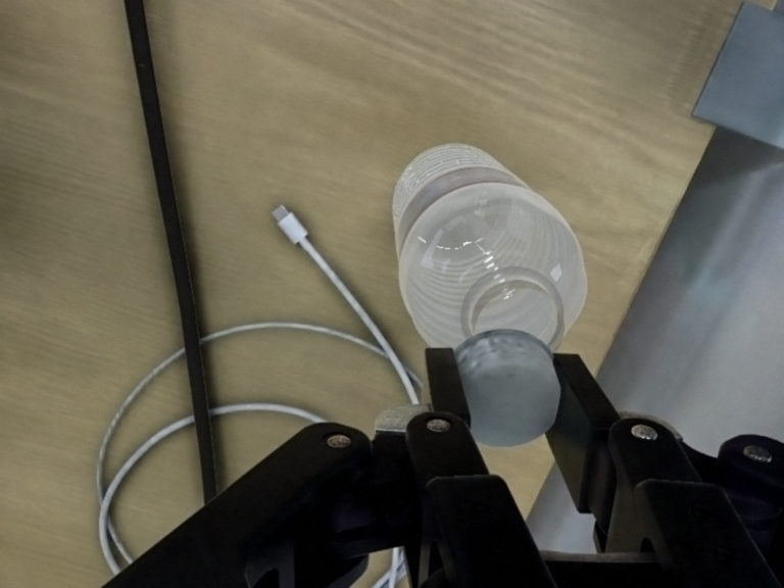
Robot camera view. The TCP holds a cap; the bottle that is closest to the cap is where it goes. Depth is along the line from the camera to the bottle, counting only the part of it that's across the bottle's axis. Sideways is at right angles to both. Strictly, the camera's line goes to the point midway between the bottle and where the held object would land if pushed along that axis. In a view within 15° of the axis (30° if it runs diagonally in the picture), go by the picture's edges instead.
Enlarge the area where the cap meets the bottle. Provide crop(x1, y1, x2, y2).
crop(370, 240, 620, 490)
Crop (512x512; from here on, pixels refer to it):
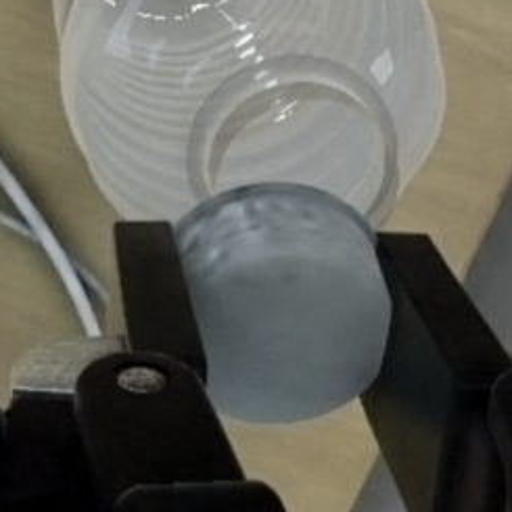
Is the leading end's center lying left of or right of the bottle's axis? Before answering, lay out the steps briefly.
Leading end at [266, 280], bottle at [296, 166]
Gap along the axis ≈ 28.7 mm
Pushed straight on, it lands at [231, 191]
Its miss has a component of 69.3 px left
Scale that way ≈ 7.08 px/mm
Offset = 69.3 / 7.08 = 9.8 mm
=> Left
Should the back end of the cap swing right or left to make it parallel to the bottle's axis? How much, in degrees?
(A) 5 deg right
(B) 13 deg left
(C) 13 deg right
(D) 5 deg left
A
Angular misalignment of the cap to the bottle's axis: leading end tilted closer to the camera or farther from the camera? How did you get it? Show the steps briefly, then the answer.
If it were straight, the cap would be seen about 28° from end-on
It's seen about 37° from end-on
Its back end leans 37 - 28 = 9° farther from the camera, so its leading end points closer to the camera
=> Closer
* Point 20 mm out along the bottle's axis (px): [326, 223]
